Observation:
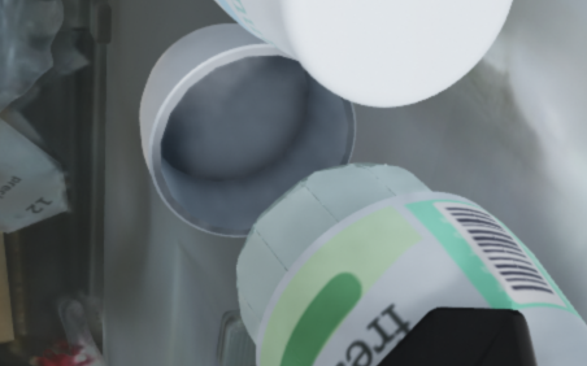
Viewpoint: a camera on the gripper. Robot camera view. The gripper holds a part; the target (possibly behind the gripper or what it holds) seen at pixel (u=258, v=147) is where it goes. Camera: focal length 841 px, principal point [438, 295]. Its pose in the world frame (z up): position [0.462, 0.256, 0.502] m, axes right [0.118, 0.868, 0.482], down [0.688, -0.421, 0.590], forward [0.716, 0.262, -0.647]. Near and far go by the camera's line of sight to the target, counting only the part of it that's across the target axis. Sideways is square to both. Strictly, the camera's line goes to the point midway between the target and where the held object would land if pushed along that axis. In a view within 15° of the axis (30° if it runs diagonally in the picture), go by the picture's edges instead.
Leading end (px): [340, 260]
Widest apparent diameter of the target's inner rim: 193 px
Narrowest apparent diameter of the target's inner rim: 163 px
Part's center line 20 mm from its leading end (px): [387, 314]
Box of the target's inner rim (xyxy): [160, 55, 347, 228]
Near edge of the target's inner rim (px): [205, 74]
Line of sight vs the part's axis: 43°
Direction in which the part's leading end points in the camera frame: [-0.53, -0.55, 0.65]

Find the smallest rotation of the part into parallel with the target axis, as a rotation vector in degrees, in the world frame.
[3, 2, 0]

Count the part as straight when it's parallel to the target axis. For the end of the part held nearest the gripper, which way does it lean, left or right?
right

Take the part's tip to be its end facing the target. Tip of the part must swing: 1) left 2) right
2

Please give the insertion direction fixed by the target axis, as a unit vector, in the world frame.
[0.00, 0.00, -1.00]

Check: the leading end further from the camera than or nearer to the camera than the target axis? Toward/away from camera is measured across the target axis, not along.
Nearer

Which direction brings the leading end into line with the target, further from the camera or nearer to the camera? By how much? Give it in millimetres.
Further, 2 mm

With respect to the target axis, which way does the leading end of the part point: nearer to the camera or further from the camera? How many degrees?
Further, 1°

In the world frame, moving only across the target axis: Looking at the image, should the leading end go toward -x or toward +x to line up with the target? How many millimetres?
+x, 2 mm
